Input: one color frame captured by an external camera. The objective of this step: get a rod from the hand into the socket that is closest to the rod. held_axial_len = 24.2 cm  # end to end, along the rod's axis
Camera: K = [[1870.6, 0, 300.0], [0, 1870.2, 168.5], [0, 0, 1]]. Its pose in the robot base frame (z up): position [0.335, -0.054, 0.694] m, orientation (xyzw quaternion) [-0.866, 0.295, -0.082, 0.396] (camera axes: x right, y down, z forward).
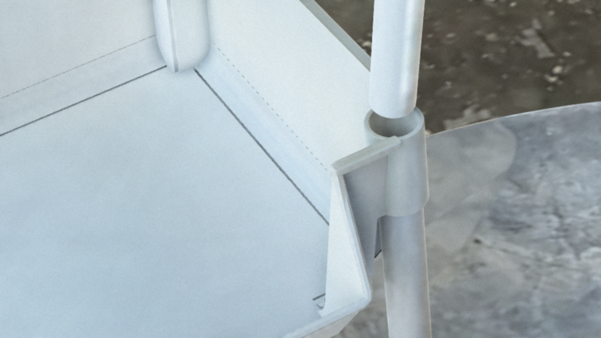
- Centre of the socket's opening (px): x=393, y=120
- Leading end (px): x=392, y=101
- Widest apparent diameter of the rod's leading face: 47 px
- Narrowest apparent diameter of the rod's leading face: 34 px
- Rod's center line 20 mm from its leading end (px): x=395, y=54
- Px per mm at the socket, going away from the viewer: 2.2
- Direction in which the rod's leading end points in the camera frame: [-0.01, 0.66, 0.75]
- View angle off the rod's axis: 43°
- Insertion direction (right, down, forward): [0.09, 0.73, 0.67]
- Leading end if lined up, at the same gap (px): x=393, y=111
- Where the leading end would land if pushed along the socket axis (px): x=393, y=110
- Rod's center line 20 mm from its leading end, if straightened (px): x=388, y=50

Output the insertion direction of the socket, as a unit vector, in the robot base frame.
[0.00, 0.00, -1.00]

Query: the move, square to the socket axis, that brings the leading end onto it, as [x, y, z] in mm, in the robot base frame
[-2.6, -3.8, 0.0]

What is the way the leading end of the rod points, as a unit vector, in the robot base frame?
[-0.02, 0.15, -0.99]

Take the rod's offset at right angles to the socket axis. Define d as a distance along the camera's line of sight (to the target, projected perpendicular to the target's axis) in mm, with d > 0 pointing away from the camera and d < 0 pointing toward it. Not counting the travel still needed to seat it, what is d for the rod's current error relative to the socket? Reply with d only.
5

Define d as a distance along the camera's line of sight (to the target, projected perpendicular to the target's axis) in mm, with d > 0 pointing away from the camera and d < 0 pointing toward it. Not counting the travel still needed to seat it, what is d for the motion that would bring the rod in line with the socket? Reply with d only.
-5

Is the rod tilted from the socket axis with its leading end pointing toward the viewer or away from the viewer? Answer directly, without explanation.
Away

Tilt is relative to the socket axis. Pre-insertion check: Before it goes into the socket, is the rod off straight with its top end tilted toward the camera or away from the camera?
Its top end is tilted 6° toward the camera.

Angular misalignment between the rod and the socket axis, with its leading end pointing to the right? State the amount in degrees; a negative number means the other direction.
-6

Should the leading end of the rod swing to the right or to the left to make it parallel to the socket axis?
Right
